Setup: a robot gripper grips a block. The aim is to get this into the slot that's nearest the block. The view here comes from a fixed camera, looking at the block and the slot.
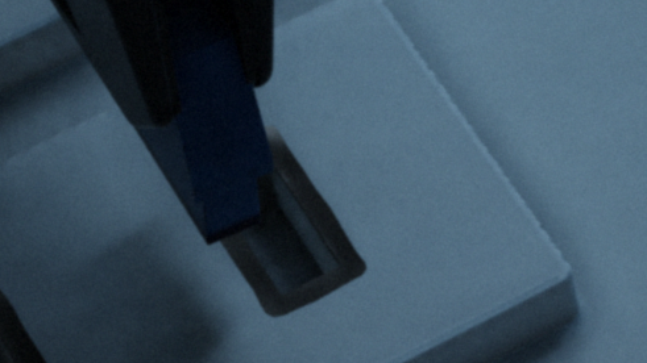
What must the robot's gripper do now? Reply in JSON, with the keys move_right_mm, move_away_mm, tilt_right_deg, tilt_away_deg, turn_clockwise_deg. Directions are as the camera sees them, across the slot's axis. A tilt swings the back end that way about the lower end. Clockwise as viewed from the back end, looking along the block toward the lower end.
{"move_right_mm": 6.5, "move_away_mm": 0.7, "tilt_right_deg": -7, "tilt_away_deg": 2, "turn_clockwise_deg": 0}
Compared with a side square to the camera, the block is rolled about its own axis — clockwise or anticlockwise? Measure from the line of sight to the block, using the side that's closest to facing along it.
anticlockwise
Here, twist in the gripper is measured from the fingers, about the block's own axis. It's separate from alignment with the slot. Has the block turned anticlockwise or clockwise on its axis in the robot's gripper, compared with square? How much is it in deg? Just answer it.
clockwise, 1°
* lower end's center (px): (196, 174)
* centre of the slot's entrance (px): (272, 221)
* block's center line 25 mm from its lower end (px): (180, 27)
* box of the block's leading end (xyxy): [133, 104, 260, 245]
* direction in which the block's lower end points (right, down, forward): [0.00, 0.60, 0.80]
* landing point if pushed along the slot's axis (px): (217, 243)
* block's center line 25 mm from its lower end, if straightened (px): (152, 27)
